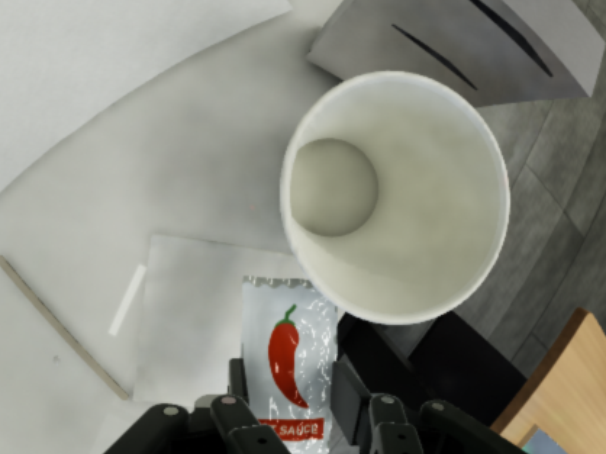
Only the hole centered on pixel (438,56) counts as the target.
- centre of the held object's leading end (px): (292, 278)
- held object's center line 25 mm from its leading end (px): (290, 334)
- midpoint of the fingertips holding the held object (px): (286, 379)
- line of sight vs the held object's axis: 84.6°
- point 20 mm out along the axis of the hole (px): (420, 93)
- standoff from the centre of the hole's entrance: 114.9 mm
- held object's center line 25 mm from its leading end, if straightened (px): (265, 325)
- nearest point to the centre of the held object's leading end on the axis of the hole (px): (310, 296)
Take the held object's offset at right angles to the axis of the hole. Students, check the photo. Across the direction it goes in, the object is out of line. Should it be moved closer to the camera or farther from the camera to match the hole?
Closer
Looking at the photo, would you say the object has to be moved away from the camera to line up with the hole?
No
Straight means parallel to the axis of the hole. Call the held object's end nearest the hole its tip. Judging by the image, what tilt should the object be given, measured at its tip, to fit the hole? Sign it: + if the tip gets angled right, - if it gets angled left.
27.7°
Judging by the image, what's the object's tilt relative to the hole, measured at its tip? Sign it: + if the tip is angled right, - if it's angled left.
-27.7°
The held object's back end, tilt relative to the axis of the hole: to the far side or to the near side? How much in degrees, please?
14.0° to the near side
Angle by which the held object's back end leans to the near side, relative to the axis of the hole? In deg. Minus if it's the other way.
+14.0
